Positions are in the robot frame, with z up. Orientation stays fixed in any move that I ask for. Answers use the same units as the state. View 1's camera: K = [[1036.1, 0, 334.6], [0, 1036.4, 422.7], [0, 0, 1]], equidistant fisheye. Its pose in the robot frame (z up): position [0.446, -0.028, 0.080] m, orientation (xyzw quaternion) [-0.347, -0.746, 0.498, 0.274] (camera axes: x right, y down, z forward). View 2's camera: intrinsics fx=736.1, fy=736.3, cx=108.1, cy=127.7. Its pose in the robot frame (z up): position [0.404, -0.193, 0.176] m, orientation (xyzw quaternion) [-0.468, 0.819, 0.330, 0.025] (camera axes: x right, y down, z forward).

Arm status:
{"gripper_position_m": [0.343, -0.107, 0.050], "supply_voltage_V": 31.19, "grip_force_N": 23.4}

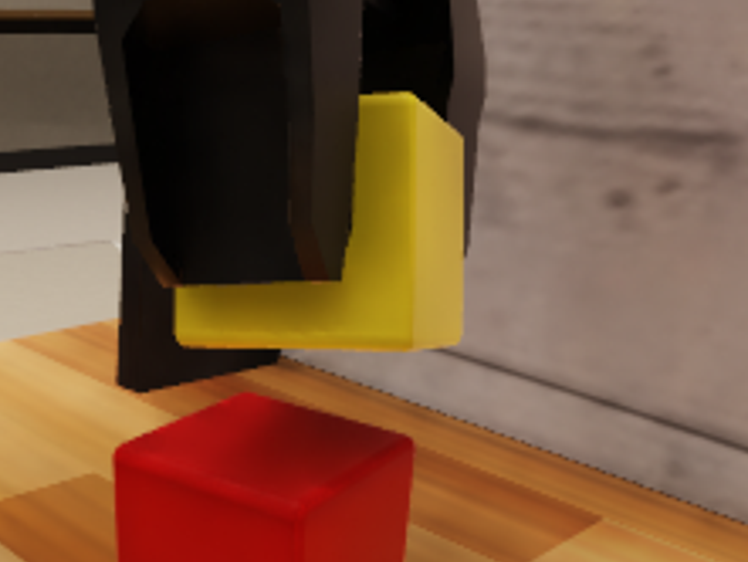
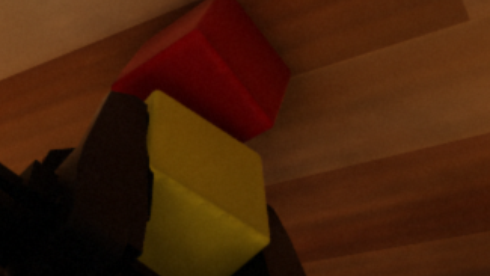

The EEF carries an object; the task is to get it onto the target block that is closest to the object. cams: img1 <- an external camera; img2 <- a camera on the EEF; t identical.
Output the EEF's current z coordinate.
0.050

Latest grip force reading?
23.4 N

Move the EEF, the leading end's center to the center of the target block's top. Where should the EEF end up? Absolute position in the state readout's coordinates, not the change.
[0.349, -0.111, 0.037]
